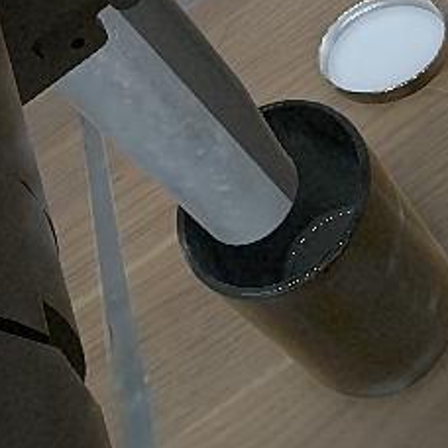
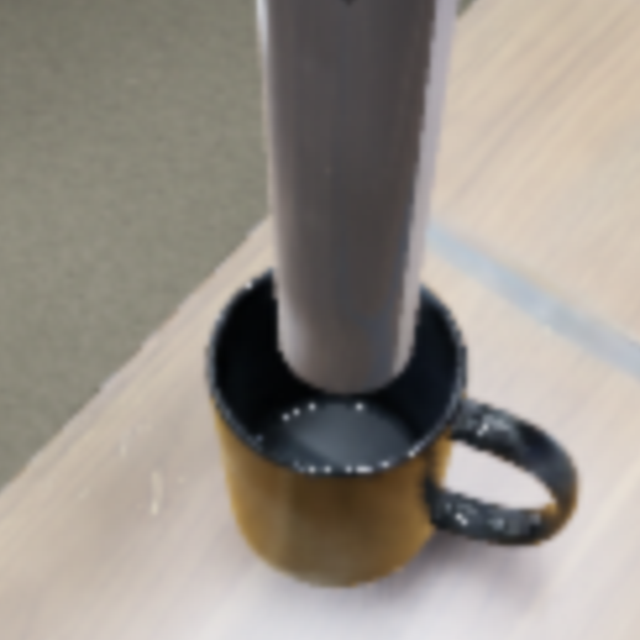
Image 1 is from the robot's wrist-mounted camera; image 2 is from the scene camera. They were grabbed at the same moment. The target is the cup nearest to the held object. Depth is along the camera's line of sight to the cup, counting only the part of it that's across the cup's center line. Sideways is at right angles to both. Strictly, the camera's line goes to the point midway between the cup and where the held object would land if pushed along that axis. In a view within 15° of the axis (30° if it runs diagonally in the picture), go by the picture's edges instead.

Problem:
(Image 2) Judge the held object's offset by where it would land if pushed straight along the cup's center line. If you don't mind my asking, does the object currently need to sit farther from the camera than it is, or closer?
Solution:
closer
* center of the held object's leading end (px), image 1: x=249, y=193
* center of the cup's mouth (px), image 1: x=264, y=186
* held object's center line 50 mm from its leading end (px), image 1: x=185, y=125
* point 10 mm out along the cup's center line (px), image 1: x=253, y=173
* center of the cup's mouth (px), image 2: x=338, y=358
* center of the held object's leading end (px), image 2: x=346, y=339
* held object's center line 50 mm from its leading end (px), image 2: x=349, y=242
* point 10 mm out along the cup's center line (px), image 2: x=338, y=342
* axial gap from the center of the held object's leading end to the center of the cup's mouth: 3 mm
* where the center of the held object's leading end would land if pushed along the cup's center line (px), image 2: x=346, y=344
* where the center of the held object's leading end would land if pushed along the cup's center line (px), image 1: x=253, y=197
